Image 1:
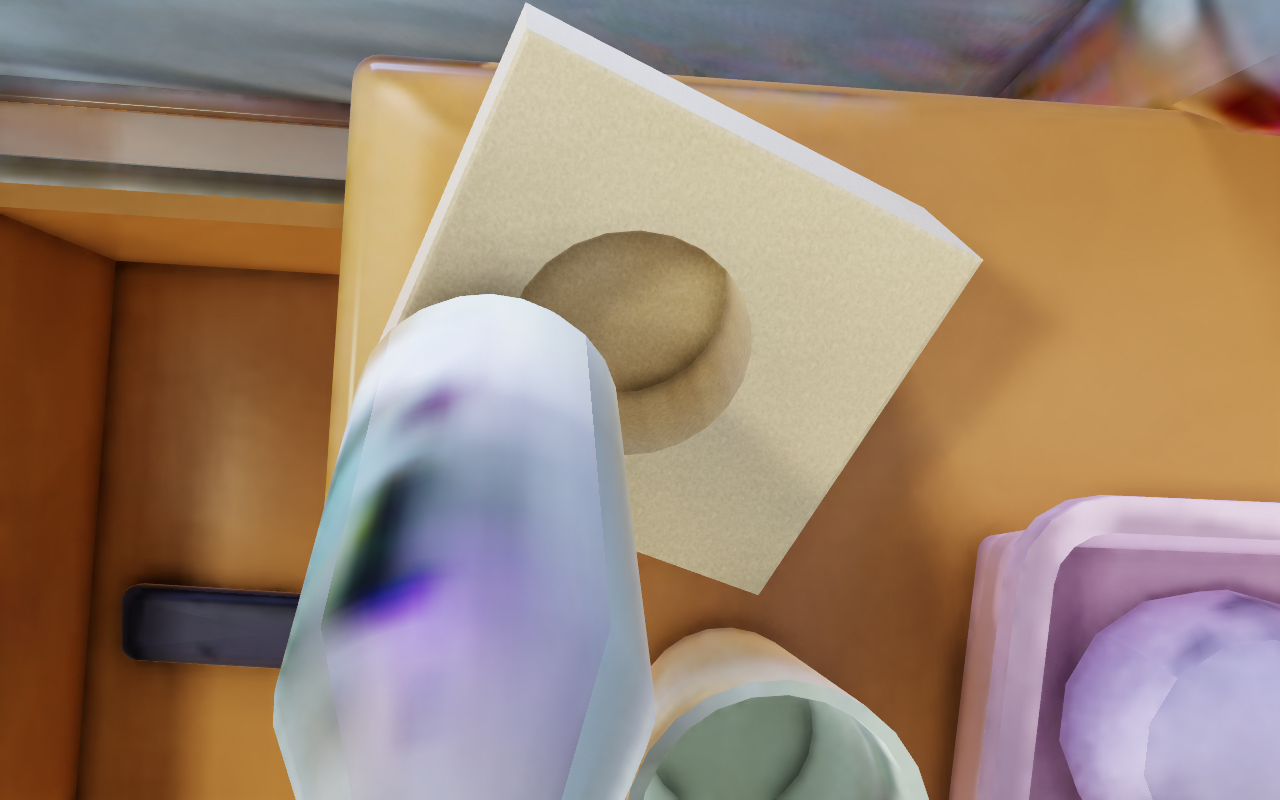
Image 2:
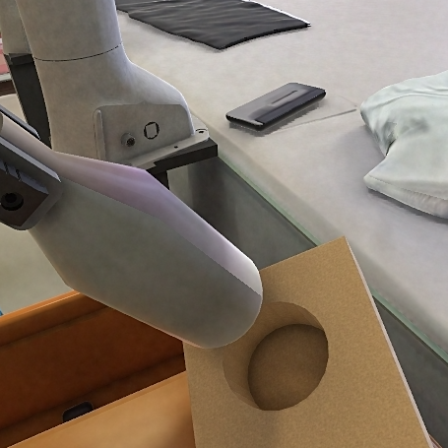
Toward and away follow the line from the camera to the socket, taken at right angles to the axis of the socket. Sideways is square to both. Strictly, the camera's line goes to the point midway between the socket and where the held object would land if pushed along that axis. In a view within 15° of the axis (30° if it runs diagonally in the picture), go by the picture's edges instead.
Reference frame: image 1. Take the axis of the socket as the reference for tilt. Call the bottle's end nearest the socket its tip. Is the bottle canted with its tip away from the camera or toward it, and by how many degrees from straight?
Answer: Tip toward the camera, 5°
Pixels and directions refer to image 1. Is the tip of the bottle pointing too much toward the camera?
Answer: Yes
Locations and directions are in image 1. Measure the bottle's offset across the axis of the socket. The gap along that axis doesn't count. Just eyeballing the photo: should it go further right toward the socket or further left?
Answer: It should go further right.
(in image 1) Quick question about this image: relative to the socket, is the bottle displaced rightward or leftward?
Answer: It's displaced leftward.
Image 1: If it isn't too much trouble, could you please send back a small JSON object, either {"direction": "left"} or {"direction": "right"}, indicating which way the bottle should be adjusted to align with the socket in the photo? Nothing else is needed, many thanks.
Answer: {"direction": "right"}
